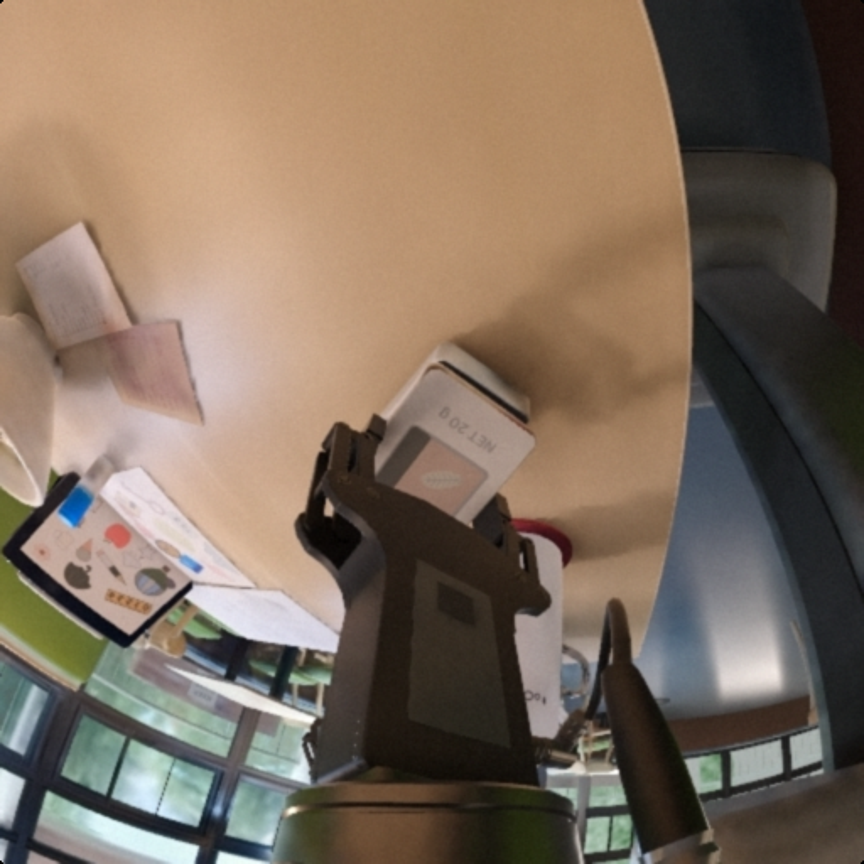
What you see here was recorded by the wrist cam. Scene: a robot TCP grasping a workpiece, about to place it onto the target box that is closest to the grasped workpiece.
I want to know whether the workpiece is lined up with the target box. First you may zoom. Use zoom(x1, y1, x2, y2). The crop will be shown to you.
zoom(290, 280, 610, 600)
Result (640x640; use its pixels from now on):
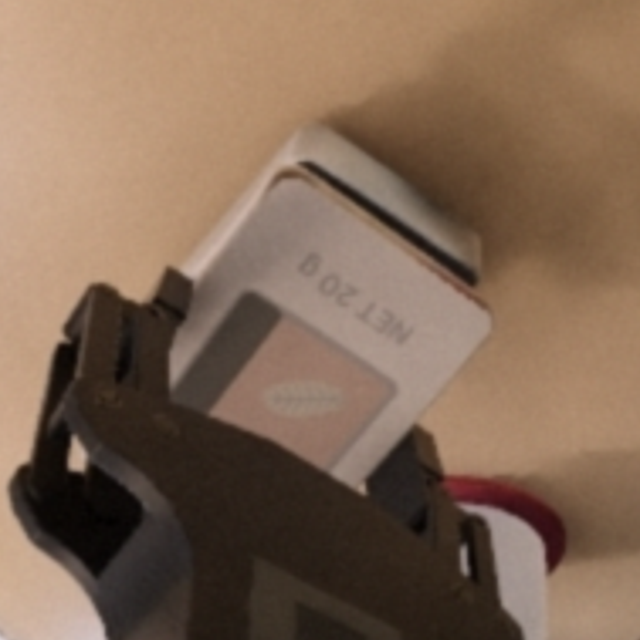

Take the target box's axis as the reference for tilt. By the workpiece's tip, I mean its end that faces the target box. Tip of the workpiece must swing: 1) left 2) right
2

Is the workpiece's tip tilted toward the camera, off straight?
No.

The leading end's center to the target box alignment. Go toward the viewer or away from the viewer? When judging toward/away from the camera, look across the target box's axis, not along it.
Away

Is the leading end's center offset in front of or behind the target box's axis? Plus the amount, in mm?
6.2 mm in front

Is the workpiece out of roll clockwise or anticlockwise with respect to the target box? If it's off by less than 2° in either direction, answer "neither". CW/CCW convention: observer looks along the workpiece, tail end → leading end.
neither
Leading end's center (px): (281, 376)
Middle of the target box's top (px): (295, 316)
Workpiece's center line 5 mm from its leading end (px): (281, 385)
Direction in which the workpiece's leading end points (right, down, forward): [-0.02, -0.35, 0.94]
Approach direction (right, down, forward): [0.16, -0.67, 0.73]
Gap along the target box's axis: 28.0 mm
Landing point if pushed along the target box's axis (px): (298, 299)
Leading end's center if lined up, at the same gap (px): (278, 393)
